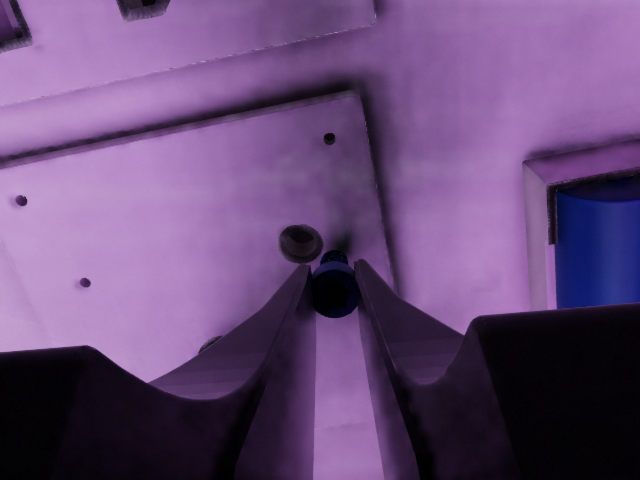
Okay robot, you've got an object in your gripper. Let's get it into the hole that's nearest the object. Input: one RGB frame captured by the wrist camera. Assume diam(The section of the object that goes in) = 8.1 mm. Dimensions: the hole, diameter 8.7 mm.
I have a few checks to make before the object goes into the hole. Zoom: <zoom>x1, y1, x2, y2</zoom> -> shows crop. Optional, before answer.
<zoom>230, 210, 380, 360</zoom>
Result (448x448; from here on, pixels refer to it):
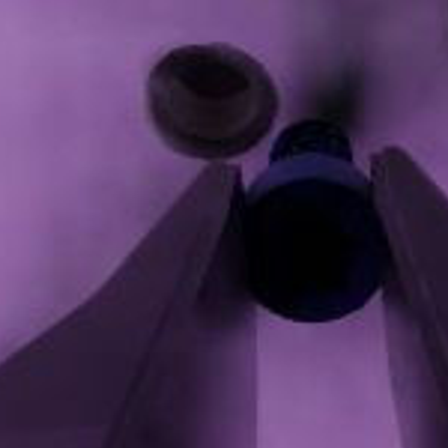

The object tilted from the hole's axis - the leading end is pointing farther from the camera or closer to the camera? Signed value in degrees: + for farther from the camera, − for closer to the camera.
12

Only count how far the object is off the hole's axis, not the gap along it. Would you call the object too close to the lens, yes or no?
No

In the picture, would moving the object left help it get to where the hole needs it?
Yes

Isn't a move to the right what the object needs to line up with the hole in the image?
No
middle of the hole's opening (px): [212, 102]
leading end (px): [311, 158]
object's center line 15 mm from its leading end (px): [311, 204]
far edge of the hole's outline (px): [212, 142]
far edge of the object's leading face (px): [309, 198]
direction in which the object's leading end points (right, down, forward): [0.02, -0.23, 0.97]
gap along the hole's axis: 4 mm
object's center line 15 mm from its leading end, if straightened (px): [313, 235]
